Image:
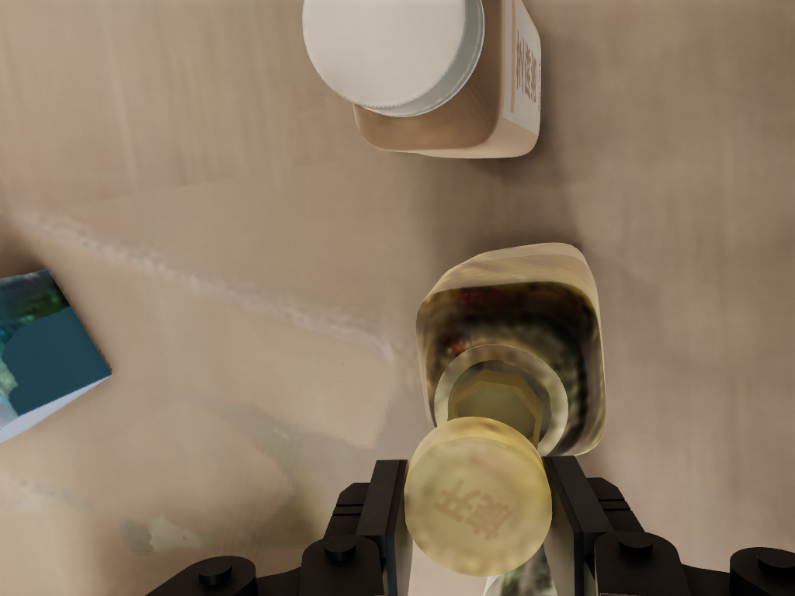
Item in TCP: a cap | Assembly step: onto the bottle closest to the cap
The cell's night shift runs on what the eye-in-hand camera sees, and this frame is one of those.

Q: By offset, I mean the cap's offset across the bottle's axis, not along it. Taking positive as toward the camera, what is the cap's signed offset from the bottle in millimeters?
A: -3.4 mm
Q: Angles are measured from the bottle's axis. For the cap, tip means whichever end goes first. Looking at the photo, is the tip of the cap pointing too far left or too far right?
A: It's pointing too far left.
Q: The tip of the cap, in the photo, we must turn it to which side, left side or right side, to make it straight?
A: right
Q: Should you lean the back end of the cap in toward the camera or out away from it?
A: away
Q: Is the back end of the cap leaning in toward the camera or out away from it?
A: toward
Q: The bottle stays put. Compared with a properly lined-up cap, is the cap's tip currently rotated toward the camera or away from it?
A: The tip is rotated 8° away from the camera.
